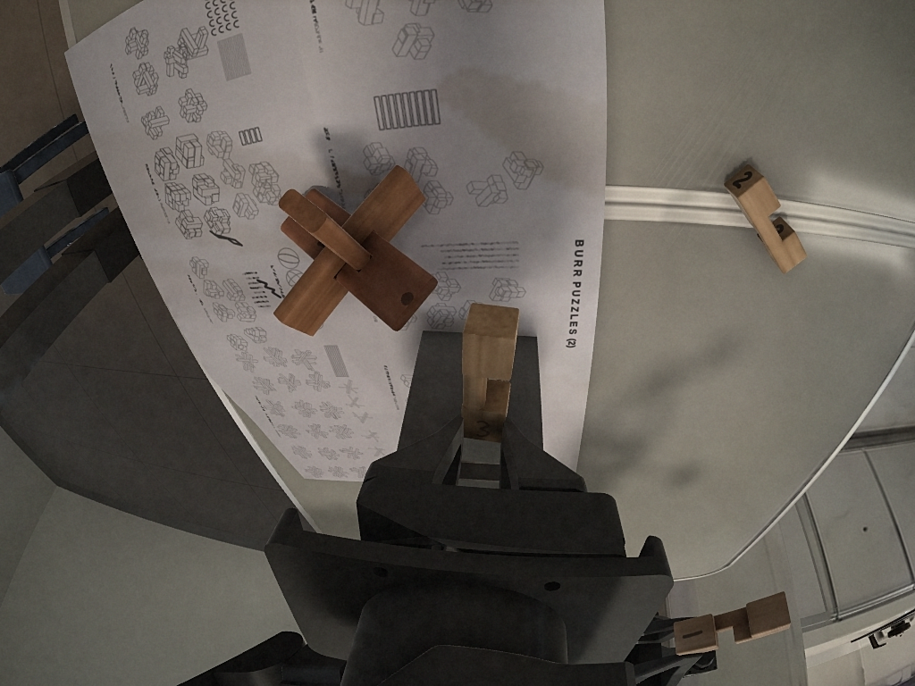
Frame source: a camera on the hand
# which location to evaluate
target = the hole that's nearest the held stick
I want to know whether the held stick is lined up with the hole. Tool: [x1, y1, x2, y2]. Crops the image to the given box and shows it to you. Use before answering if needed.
[410, 320, 610, 520]
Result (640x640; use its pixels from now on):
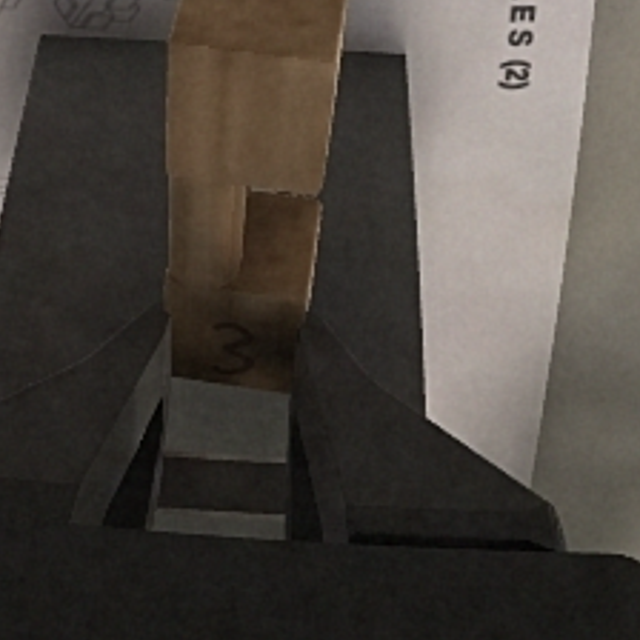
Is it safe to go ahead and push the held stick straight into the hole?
No. Turn the held stick 6 degrees counterclockwise, as seen from its rear end. Then guide it straight in.
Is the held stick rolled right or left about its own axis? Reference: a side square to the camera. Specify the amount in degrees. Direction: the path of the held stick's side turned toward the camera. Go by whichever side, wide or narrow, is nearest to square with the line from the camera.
Left, 5 degrees
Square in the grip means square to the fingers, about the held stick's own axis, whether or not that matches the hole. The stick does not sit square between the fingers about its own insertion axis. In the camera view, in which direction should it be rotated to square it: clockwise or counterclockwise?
Counterclockwise
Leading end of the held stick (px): [238, 336]
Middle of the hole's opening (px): [231, 394]
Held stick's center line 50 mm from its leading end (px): [257, 77]
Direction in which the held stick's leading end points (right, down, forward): [0.00, 0.74, 0.67]
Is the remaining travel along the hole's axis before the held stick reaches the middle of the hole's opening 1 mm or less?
No
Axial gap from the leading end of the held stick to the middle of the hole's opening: 15.1 mm
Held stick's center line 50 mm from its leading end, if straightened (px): [254, 77]
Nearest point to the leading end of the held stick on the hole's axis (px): [235, 334]
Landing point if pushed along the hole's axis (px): [234, 397]
